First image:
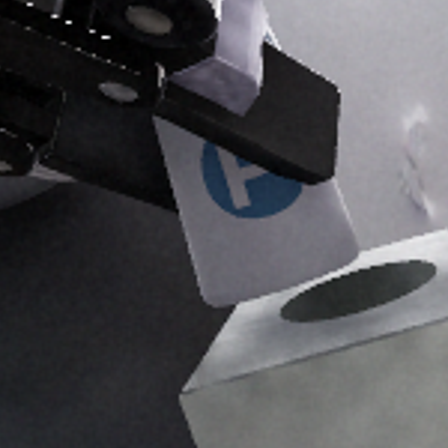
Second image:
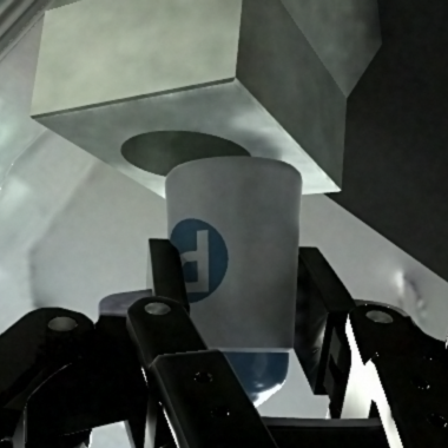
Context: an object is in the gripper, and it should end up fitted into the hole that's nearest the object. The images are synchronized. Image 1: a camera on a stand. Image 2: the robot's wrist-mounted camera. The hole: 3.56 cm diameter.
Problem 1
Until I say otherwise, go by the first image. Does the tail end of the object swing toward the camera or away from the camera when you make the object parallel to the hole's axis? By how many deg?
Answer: Toward, 7 degrees
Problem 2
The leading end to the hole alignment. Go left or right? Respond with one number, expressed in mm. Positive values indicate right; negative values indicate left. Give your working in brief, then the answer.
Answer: Leading end at (287, 282), hole at (358, 288)
Gap along the axis ≈ 5.5 mm
Pushed straight in, it lands at (295, 306)
Its miss has a component of 66.1 px left
Scale that way ≈ 4.63 px/mm
Offset = 66.1 / 4.63 = 14.3 mm
Final answer: 14.3
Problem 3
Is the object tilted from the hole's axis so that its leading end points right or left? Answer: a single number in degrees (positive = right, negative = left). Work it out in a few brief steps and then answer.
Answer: Leading end at (287, 282)
20 mm back along its center line: (258, 194)
If it were straight, that would be at (259, 194)
The difference has a component of 1.5 px left
At about 4.81 px/mm, that's 1.5 / 4.81 = 0.3 mm
Its tail end leans asin(0.3 / 20) = 1° that way, so its leading end points right
Final answer: 1
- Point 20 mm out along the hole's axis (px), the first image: (332, 201)
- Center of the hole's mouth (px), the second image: (186, 157)
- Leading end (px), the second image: (232, 172)
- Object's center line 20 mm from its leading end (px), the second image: (232, 249)
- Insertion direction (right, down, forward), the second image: [0.11, -0.98, 0.18]
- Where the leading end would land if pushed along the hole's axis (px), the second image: (234, 151)
